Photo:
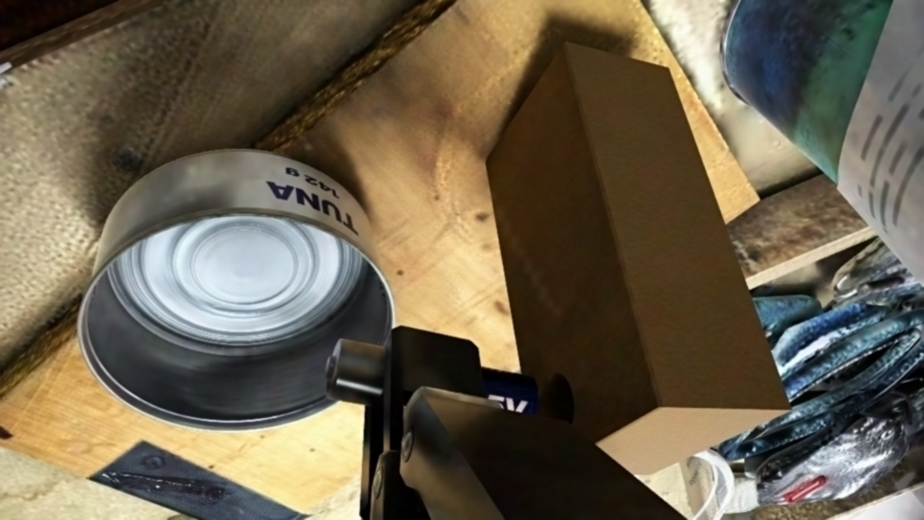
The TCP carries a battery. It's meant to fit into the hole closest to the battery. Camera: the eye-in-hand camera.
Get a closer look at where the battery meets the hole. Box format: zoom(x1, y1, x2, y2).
zoom(350, 240, 630, 520)
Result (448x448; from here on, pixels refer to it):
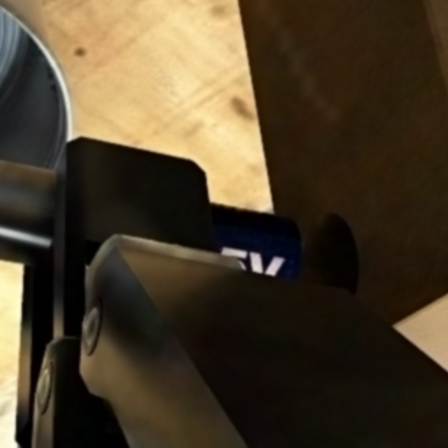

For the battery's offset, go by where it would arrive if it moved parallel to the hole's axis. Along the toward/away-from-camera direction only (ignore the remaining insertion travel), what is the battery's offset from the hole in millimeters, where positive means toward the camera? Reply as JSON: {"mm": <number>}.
{"mm": -5.3}

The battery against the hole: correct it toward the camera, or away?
toward the camera

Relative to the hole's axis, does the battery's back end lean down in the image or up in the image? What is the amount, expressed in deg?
Up, 8.4 degrees

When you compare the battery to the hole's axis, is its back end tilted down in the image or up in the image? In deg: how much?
Up, 8.4 degrees

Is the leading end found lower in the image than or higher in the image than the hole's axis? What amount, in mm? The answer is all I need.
Higher, 0.5 mm

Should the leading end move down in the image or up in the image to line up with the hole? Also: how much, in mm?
Down, 0.5 mm

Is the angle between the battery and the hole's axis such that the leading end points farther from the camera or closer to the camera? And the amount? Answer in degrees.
Closer, 5.6 degrees

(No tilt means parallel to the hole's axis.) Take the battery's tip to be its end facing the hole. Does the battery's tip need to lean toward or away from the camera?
It needs to lean away from the camera.
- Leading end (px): (284, 262)
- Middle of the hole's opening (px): (329, 267)
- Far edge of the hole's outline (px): (302, 266)
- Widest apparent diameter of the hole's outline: 110 px
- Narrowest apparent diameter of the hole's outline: 56 px
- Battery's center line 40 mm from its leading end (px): (33, 215)
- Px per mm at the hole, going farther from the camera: 3.4
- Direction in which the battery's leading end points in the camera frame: [0.94, 0.22, 0.27]
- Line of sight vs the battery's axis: 67.1 degrees
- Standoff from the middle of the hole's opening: 4.9 mm
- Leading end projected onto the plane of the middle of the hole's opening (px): (311, 263)
